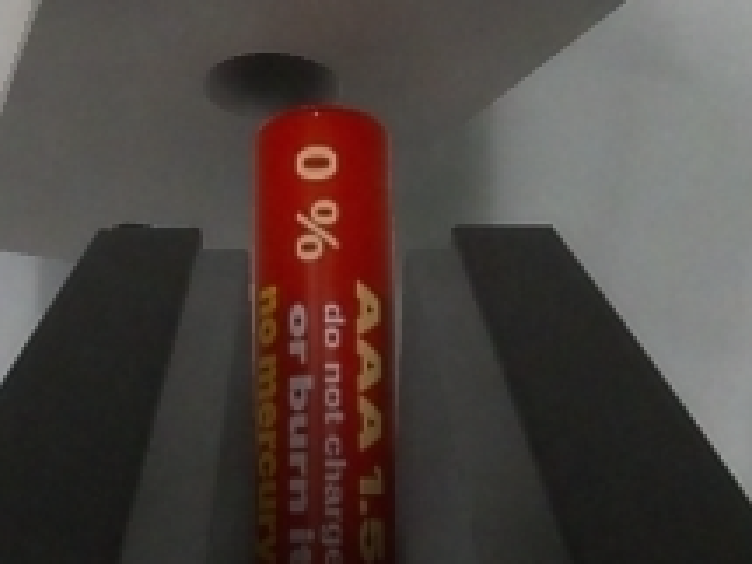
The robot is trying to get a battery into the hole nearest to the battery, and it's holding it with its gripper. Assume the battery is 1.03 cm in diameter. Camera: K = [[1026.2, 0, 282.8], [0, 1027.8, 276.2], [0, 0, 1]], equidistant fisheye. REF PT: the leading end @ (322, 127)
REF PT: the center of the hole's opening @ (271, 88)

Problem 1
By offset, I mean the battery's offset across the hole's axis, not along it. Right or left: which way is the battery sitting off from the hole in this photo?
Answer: right
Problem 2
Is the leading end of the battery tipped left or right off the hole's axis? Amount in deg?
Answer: left, 1°
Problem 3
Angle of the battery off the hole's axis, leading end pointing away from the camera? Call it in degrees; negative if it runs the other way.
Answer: -2
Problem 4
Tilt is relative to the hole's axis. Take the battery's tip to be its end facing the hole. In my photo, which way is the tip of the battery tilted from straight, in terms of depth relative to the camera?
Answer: Toward the camera
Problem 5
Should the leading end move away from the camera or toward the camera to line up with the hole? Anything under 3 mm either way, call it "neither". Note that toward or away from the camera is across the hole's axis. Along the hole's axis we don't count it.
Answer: neither
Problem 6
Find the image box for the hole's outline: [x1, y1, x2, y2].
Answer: [202, 52, 341, 120]
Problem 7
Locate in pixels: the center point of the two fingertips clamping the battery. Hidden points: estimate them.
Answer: (325, 430)
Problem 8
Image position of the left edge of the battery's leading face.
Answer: (254, 127)
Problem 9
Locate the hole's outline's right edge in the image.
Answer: (341, 90)
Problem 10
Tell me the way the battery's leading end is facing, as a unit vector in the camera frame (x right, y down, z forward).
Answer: [0.00, -0.96, 0.28]
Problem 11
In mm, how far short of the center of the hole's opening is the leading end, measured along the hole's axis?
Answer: 3 mm
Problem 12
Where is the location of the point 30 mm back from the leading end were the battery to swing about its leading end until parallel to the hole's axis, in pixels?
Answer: (315, 527)
